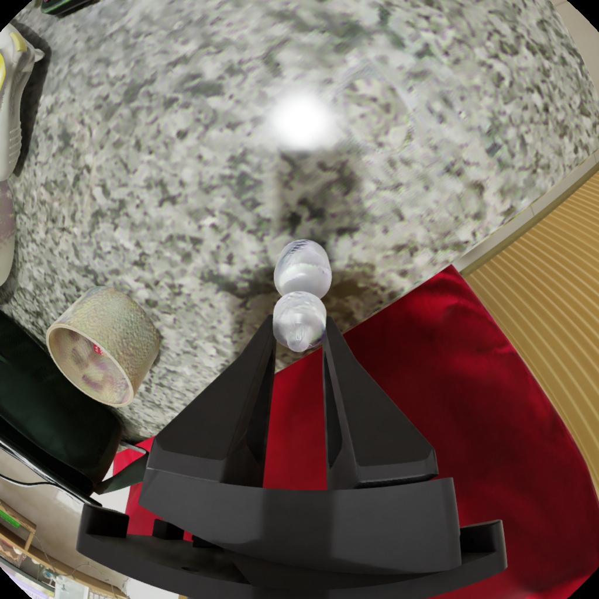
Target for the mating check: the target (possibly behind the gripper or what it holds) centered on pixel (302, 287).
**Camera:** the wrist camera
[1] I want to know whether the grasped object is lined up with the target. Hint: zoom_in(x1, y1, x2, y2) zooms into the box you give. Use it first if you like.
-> zoom_in(200, 210, 340, 350)
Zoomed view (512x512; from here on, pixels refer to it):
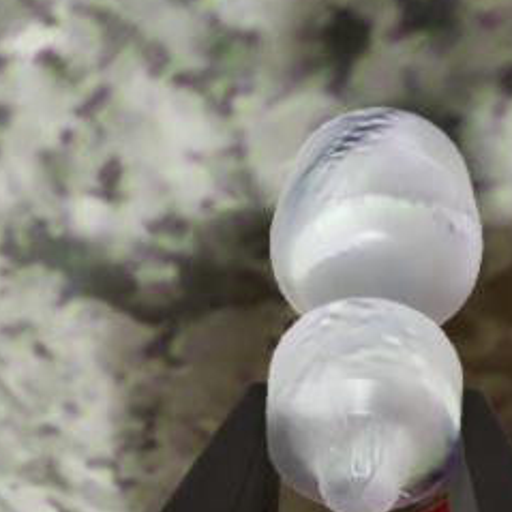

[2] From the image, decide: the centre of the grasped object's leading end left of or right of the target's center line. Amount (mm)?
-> 0 mm

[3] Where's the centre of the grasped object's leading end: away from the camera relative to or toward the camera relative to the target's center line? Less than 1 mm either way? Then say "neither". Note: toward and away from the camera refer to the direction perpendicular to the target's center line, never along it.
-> Away

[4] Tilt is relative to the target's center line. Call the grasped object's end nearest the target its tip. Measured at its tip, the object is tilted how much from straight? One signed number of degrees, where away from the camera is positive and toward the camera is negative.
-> -3°

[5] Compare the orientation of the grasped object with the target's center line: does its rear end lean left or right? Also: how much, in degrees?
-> 0 degrees

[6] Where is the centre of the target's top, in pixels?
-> (374, 282)

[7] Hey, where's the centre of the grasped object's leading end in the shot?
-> (366, 373)

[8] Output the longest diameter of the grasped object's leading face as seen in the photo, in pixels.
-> 190

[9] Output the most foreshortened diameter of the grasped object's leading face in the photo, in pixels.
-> 149

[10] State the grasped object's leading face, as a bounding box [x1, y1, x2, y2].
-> [271, 294, 461, 443]

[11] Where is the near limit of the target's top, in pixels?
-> (377, 223)

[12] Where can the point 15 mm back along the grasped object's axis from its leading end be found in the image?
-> (361, 458)

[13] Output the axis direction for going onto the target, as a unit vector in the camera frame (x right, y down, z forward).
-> [0.04, -0.53, 0.84]

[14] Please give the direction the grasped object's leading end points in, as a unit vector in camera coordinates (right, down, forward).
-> [0.03, -0.58, 0.81]

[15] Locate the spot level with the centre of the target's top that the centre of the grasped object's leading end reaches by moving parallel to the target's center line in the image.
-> (370, 305)

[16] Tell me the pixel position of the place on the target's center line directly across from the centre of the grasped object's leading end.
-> (370, 348)
